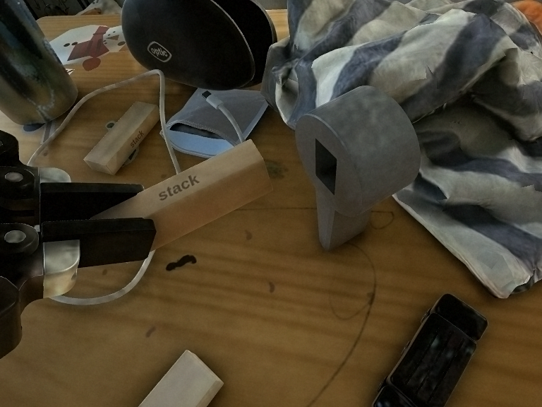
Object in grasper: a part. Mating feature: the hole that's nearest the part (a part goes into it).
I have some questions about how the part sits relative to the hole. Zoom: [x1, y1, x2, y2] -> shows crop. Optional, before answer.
[90, 50, 390, 350]
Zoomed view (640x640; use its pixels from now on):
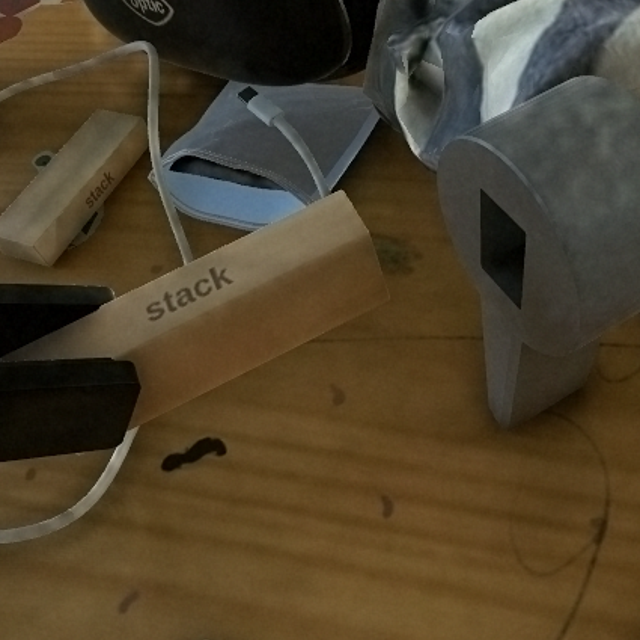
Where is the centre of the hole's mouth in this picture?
(501, 251)
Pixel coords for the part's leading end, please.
(367, 246)
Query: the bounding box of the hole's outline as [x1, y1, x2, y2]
[480, 187, 526, 310]
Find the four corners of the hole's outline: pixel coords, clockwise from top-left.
(480, 187), (526, 232), (520, 310), (480, 266)
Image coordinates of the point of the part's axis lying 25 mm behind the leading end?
(262, 298)
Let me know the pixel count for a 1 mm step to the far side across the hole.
1.9
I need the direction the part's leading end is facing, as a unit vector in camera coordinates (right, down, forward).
[0.89, -0.45, 0.08]
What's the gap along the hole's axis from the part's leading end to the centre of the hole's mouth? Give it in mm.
22.5 mm
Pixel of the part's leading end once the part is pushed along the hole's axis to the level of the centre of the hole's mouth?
(456, 200)
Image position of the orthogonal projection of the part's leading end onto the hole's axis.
(409, 302)
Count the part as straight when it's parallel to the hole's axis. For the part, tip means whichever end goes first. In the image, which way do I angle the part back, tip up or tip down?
Tip up
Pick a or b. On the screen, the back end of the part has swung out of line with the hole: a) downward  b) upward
b
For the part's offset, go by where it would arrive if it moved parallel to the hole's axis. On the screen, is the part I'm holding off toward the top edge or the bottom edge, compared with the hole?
top
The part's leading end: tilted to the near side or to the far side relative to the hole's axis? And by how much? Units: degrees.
7 degrees to the near side
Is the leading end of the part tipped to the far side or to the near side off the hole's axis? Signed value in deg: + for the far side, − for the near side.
-7
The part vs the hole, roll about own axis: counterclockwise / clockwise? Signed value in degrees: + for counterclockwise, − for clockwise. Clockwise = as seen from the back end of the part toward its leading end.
-2
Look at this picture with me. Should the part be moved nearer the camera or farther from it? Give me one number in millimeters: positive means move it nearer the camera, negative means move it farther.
+9.3 mm
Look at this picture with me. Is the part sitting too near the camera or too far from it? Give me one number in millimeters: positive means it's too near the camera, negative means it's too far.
-9.3 mm
